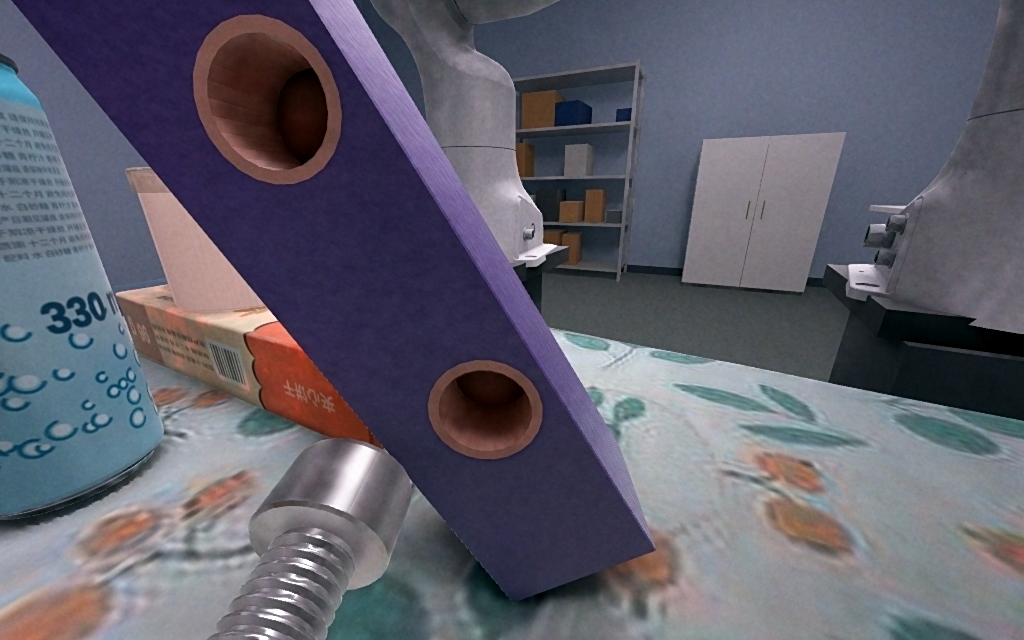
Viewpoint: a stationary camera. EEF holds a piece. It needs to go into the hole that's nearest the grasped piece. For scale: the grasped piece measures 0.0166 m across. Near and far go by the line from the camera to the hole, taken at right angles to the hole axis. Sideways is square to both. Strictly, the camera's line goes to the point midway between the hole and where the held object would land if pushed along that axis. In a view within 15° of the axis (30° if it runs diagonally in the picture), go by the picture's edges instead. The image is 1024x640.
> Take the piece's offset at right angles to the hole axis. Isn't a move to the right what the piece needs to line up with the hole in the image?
Yes
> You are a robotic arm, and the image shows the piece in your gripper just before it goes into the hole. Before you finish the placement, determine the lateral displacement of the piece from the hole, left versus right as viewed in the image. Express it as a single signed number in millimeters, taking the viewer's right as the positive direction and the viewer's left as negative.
-17 mm
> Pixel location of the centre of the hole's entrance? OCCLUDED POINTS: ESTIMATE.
(485, 412)
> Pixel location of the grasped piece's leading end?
(356, 479)
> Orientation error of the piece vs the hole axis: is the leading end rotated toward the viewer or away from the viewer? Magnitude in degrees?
7 degrees toward
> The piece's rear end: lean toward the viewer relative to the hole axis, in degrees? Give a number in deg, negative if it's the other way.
-7
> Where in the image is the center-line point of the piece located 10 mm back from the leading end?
(317, 549)
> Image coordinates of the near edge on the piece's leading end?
(366, 438)
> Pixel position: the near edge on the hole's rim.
(501, 373)
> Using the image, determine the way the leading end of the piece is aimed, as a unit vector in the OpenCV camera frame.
[0.07, -0.44, 0.89]
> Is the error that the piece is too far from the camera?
No
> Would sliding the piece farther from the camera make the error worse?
No
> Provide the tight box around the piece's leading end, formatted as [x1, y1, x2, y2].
[297, 434, 414, 518]
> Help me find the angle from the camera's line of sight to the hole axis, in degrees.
34
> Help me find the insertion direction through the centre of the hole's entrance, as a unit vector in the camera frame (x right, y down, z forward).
[0.04, -0.33, 0.94]
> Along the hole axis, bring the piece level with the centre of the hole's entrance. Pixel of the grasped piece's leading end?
(415, 380)
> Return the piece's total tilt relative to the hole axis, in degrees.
7
